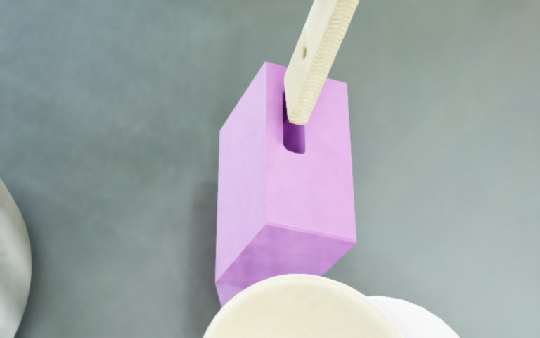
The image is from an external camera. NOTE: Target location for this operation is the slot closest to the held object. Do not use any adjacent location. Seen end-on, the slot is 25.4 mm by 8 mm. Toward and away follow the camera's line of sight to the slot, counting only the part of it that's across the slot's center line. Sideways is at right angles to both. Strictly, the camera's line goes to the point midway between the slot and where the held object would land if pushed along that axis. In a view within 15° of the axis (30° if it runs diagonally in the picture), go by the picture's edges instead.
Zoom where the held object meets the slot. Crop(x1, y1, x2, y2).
crop(200, 0, 410, 210)
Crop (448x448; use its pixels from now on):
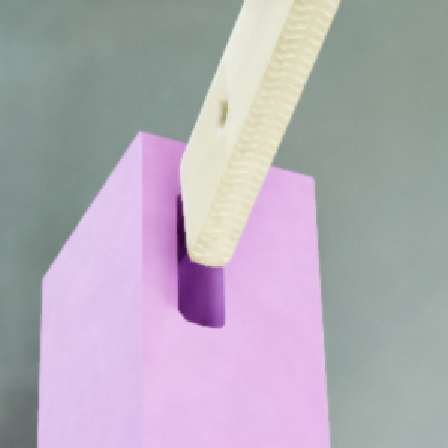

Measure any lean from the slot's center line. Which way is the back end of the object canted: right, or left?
It's canted left.

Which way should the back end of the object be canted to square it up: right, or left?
It should be canted right.

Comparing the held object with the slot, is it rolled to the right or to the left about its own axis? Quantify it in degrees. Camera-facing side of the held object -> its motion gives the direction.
1.4° left

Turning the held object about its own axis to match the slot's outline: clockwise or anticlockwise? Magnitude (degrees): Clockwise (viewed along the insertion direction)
1.4° anticlockwise

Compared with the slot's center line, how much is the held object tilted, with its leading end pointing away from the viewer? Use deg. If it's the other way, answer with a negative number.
-7.3

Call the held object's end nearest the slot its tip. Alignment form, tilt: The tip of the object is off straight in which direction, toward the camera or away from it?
The tip is off straight by 7.3° toward the camera.

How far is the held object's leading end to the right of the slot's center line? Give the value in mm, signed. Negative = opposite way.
-3.6

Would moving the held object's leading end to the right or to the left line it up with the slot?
right
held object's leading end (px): [199, 221]
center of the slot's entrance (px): [200, 258]
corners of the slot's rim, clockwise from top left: [176, 188], [221, 200], [225, 331], [178, 320]
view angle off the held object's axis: 51.4°
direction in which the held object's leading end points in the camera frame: [-0.30, 0.67, 0.68]
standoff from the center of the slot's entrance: 8.5 mm
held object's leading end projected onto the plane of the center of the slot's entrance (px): [177, 251]
